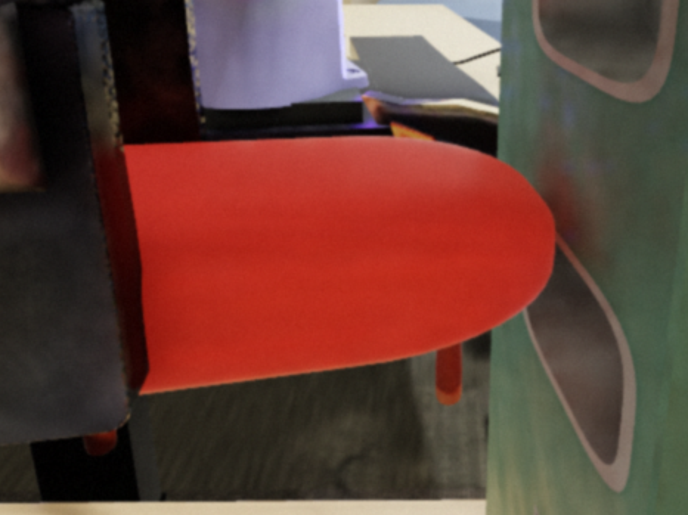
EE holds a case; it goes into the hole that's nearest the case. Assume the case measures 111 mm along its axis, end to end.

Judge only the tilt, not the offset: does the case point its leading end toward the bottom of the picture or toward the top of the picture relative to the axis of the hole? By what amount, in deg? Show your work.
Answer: Leading end at (539, 220)
30 mm back along its center line: (309, 238)
If it were straight, that would be at (309, 234)
The difference has a component of 4.1 px toward the bottom of the picture
At about 7.97 px/mm, that's 4.1 / 7.97 = 0.5 mm
Its tail end leans asin(0.5 / 30) = 1° that way, so its leading end points toward the top of the picture
So: Up, 1°

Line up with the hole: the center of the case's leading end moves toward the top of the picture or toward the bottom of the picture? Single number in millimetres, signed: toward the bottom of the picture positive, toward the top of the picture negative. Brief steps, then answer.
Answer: Leading end at (539, 220), hole at (564, 326)
Gap along the axis ≈ 2.5 mm
Pushed straight in, it lands at (557, 219)
Its miss has a component of 107.2 px toward the top of the picture
Scale that way ≈ 7.6 px/mm
Offset = 107.2 / 7.6 = 14.1 mm
So: +14.1

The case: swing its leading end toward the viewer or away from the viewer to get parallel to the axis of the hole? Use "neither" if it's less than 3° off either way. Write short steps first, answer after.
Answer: If it were straight, the case would be seen about 74° from end-on
It's seen about 74° from end-on
Its tail end leans 74 - 74 = 0°
So: neither

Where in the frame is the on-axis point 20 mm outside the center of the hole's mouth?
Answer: (414, 339)

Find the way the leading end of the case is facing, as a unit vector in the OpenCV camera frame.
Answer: [0.98, -0.06, 0.19]
